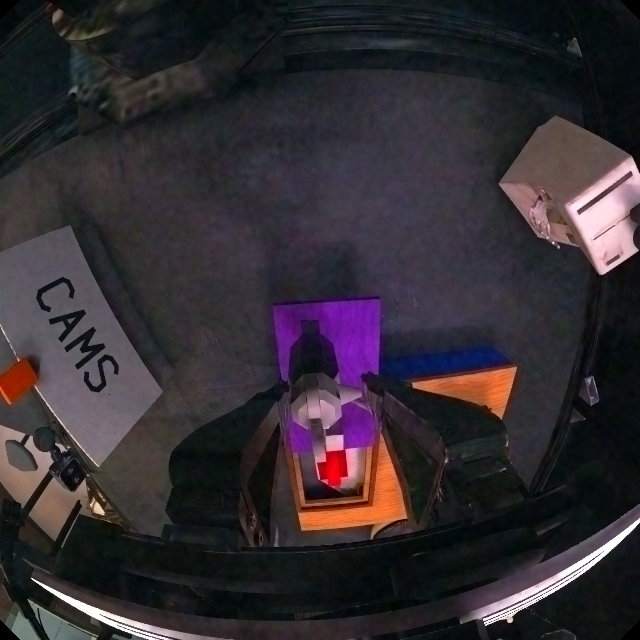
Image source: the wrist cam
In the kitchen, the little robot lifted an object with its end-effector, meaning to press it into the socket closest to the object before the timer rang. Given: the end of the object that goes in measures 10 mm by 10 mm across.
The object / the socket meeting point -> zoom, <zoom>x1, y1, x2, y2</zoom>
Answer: <zoom>250, 300, 350, 400</zoom>
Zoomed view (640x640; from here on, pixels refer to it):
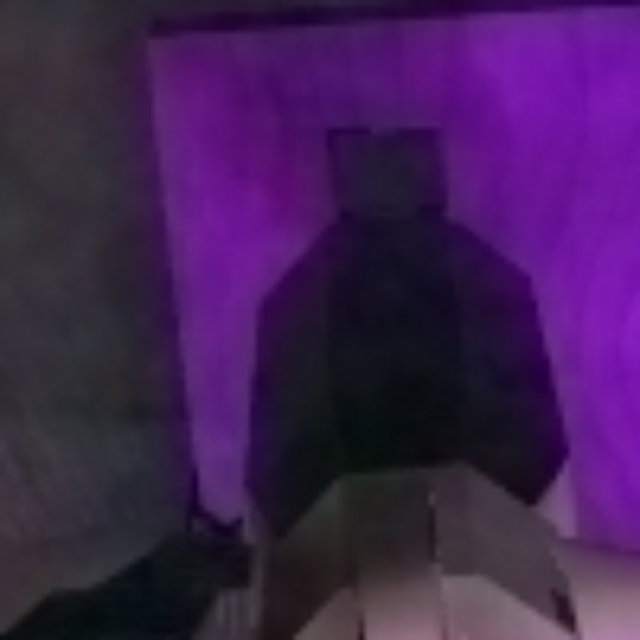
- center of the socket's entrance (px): [390, 181]
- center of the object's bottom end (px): [393, 241]
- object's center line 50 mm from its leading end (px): [409, 474]
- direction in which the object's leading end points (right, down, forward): [-0.05, -0.34, 0.94]
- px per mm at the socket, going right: 9.3
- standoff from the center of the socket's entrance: 1.7 mm
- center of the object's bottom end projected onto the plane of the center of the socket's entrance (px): [392, 234]
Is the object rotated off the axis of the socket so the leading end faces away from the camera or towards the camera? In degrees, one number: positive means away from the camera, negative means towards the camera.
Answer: 0.9
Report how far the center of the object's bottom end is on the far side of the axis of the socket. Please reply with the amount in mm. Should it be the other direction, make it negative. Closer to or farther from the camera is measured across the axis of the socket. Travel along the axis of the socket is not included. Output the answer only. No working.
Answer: 6.3
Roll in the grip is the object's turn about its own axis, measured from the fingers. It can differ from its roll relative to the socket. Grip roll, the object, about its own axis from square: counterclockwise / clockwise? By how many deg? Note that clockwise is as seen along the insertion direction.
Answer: counterclockwise, 1.1°
